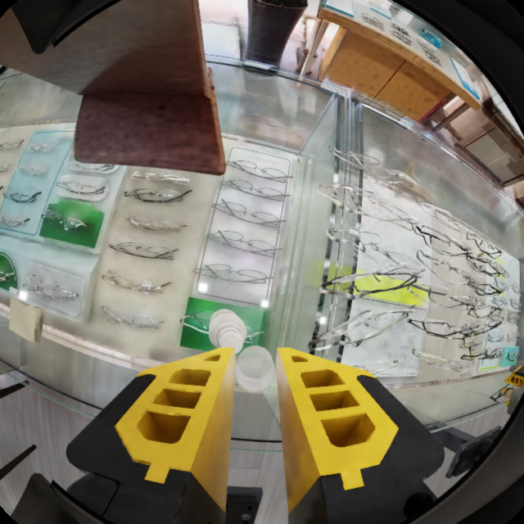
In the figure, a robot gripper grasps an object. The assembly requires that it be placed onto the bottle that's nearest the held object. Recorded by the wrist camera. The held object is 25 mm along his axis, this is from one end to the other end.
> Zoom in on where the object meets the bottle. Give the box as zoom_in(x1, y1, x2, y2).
zoom_in(200, 320, 300, 420)
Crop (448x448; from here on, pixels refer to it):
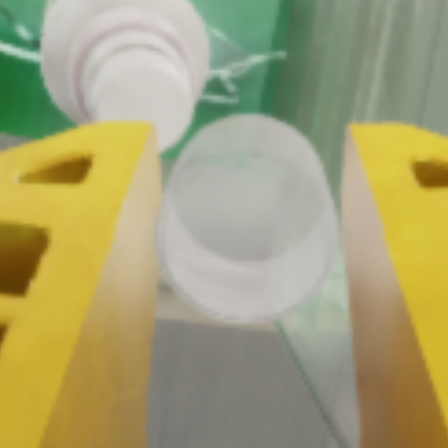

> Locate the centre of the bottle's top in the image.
[143, 109]

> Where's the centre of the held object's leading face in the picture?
[248, 189]

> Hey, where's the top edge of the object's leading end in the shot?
[248, 114]

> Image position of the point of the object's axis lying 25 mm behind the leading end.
[246, 241]

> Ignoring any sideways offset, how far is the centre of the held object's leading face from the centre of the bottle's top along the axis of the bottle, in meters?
Unclear when looking along the axis: roughly 0.022 to 0.038 m. A side view would settle it.

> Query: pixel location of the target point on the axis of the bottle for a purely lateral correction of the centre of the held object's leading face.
[157, 156]

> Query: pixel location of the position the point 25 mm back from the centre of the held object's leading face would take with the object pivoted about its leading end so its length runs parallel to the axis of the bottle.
[292, 262]

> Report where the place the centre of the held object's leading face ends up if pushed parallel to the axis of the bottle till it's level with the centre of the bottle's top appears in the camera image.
[218, 137]

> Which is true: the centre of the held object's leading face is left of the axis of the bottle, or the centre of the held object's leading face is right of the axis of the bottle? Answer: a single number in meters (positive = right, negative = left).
0.010

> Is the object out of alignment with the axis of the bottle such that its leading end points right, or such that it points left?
right

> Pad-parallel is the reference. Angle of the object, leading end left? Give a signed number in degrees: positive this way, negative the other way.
0

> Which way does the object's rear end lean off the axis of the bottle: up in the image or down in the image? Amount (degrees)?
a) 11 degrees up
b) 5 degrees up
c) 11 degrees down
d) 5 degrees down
b

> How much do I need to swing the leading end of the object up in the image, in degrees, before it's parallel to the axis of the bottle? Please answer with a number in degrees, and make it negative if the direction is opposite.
5

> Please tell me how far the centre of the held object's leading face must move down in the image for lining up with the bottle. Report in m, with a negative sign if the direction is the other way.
-0.004

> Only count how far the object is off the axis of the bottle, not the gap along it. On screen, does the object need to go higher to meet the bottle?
Yes

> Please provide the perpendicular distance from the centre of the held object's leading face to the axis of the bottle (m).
0.010 m
